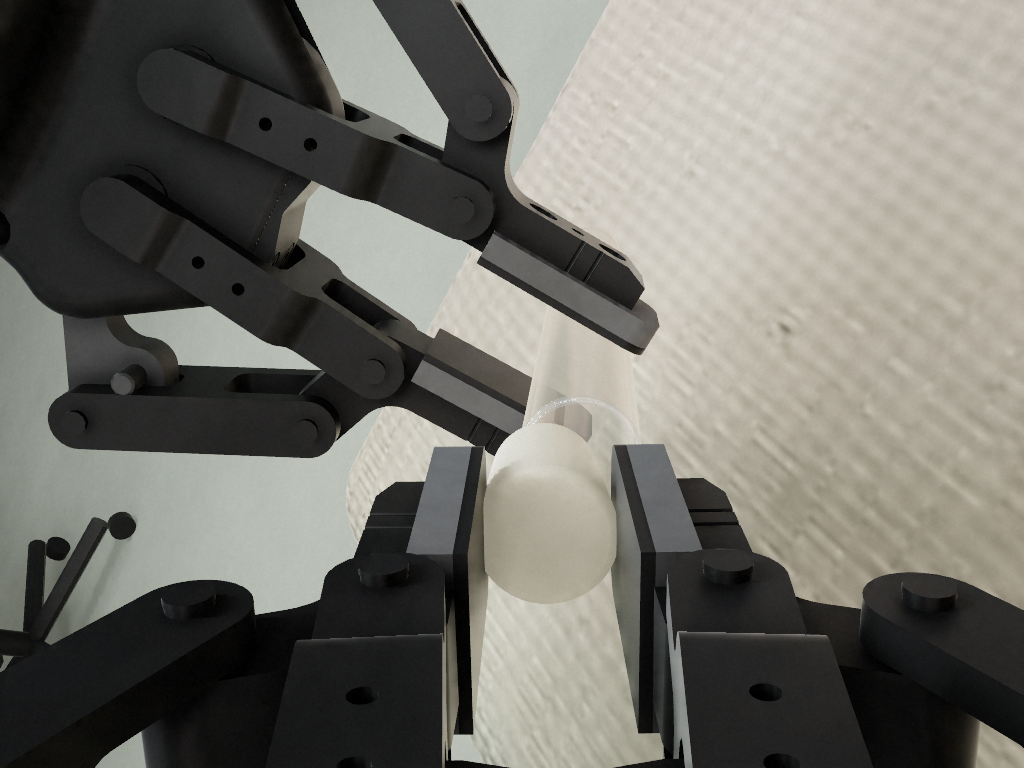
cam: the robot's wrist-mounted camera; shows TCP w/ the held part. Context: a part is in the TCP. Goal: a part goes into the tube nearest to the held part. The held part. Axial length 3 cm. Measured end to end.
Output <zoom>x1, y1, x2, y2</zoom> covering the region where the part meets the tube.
<zoom>430, 370, 700, 640</zoom>
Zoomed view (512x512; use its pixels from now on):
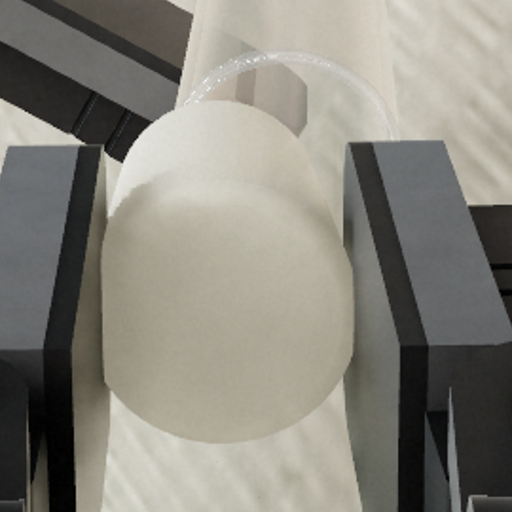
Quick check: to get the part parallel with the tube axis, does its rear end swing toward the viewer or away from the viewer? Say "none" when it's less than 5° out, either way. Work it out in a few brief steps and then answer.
If it were straight, the part would be seen about 20° from end-on
It's seen about 17° from end-on
Its rear end leans 20 - 17 = 3° toward the viewer, so its leading end points away from the viewer
Answer: none
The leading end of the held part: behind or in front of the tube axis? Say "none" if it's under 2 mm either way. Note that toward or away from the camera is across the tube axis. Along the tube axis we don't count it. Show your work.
Leading end at [217, 193], tube at [283, 165]
Gap along the axis ≈ 7.0 mm
Pushed straight in, it lands at [220, 165]
Its miss has a component of 6.0 px away from the viewer
Scale that way ≈ 11.15 px/mm
Offset = 6.0 / 11.15 = 0.5 mm
Answer: none
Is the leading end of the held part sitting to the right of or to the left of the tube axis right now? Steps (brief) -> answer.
Leading end at [217, 193], tube at [283, 165]
Gap along the axis ≈ 7.0 mm
Pushed straight in, it lands at [220, 165]
Its miss has a component of 62.7 px to the left
Scale that way ≈ 11.79 px/mm
Offset = 62.7 / 11.79 = 5.3 mm
Answer: left
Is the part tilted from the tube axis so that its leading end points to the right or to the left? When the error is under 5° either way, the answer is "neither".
neither
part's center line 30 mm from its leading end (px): [222, 319]
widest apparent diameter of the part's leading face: 200 px
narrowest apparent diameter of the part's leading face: 190 px
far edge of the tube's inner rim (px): [273, 262]
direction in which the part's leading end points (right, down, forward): [0.01, -0.22, 0.98]
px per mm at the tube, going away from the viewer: 11.2
